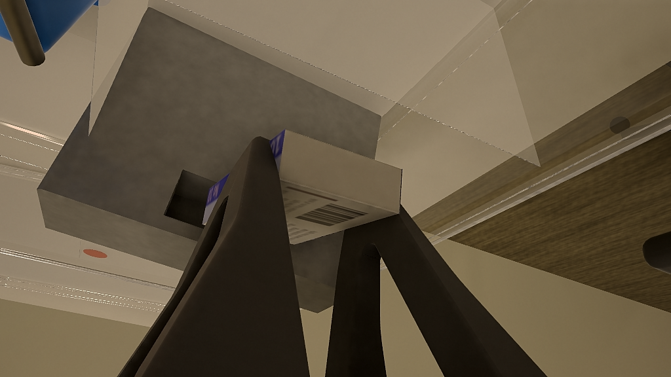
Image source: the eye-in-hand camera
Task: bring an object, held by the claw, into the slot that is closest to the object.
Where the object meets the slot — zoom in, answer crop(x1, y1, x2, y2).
crop(80, 0, 370, 290)
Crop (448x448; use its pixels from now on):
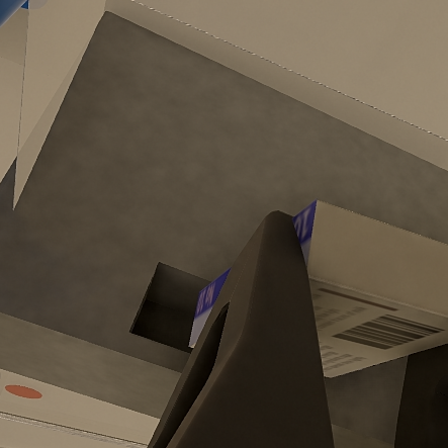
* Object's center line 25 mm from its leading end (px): [322, 310]
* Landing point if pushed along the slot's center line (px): [263, 343]
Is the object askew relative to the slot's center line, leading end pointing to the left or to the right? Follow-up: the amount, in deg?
6° left
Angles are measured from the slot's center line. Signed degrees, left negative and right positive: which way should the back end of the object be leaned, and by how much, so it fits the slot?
-6°
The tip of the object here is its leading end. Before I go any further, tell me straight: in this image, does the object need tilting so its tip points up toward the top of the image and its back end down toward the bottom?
No
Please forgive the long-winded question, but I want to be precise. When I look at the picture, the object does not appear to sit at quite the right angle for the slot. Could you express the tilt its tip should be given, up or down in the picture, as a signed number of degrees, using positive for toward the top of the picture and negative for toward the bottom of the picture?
-10°
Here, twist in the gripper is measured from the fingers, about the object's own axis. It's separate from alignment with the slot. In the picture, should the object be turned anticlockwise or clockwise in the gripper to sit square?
clockwise
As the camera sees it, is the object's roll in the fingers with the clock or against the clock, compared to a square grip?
against the clock
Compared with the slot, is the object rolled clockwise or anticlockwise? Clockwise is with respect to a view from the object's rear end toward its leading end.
Anticlockwise
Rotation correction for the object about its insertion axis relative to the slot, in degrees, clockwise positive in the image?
+10
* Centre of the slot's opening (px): [231, 327]
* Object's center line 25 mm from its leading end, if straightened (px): [309, 283]
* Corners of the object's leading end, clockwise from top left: [199, 291], [338, 327], [331, 378], [188, 347]
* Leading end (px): [268, 336]
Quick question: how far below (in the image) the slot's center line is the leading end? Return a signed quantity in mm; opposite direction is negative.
2.2
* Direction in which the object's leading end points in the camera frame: [-0.52, 0.23, 0.82]
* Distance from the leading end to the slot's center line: 7.2 mm
